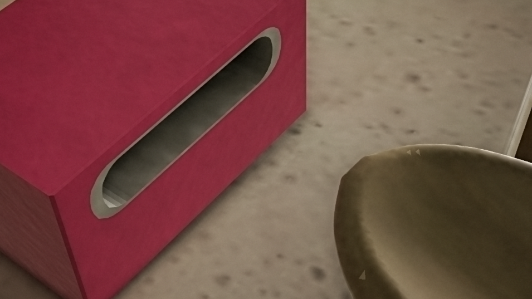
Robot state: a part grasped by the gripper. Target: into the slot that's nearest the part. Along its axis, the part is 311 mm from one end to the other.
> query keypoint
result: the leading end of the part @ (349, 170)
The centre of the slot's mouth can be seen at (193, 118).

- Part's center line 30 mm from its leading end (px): (477, 262)
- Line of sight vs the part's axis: 77°
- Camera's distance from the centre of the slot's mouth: 18.4 cm
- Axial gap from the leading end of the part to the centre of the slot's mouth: 32.9 mm
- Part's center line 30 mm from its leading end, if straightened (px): (488, 241)
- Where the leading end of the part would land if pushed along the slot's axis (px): (224, 106)
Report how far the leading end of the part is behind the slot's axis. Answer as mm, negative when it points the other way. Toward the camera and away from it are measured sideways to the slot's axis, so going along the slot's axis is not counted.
9.2
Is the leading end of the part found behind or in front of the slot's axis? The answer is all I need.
Behind
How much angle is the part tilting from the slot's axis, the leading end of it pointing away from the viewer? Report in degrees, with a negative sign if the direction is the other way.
-8
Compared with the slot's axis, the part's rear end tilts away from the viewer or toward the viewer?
Away
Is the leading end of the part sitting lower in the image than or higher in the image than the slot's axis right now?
Higher
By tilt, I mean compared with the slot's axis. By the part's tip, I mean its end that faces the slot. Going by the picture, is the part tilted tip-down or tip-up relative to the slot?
tip-up
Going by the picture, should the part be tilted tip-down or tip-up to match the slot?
tip-down
